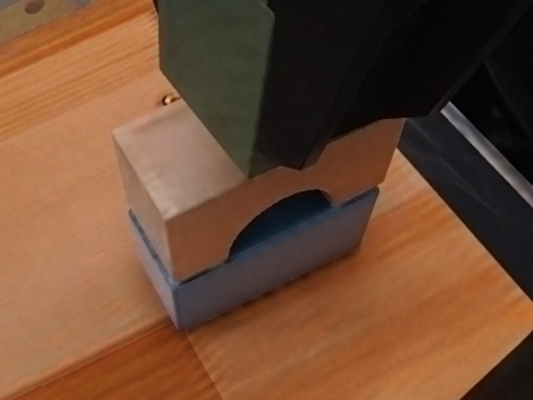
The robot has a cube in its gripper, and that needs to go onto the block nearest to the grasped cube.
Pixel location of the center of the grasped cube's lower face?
(278, 89)

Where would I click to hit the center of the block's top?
(198, 143)

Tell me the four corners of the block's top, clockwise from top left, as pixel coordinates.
(108, 129), (229, 73), (296, 158), (164, 221)

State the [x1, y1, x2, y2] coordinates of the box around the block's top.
[108, 73, 296, 221]

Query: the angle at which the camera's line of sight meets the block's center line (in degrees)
40

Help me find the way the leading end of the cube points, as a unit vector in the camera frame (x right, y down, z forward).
[0.05, 0.49, 0.87]

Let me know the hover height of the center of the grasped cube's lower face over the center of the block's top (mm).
31.9

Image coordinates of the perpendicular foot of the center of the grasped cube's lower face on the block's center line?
(190, 25)

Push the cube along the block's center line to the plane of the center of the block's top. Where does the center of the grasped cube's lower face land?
(269, 202)

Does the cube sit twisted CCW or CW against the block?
It sits twisted 2° CCW.

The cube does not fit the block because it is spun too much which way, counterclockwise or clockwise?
counterclockwise

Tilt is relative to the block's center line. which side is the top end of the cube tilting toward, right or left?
right

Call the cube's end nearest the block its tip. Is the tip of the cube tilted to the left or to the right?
The tip is tilted to the left.

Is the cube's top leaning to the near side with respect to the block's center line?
no

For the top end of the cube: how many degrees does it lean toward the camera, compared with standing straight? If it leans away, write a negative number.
-3°

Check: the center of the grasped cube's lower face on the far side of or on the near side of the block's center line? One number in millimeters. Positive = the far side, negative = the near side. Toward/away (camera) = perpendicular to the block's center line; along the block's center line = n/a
-16.4
